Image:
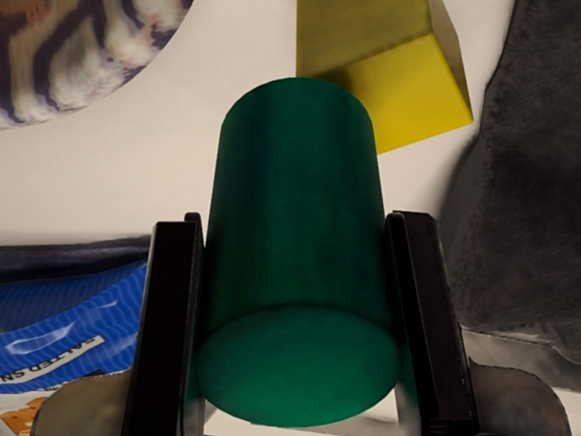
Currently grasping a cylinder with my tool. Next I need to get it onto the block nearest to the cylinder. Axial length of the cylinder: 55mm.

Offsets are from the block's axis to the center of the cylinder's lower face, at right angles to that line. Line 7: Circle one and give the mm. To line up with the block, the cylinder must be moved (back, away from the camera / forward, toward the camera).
Back, away from the camera, 3.3 mm
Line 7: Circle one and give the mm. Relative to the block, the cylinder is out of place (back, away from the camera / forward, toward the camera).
Forward, toward the camera, 3.3 mm
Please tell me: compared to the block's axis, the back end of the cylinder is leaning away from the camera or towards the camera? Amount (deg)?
10.0° towards
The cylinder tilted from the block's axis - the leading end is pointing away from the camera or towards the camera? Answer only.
Away
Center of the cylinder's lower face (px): [296, 138]
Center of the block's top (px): [387, 105]
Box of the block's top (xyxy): [293, 32, 475, 166]
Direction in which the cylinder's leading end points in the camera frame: [-0.01, -0.64, 0.76]
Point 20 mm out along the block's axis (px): [397, 179]
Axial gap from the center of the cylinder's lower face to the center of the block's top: 10.1 mm
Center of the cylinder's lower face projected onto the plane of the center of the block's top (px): [295, 102]
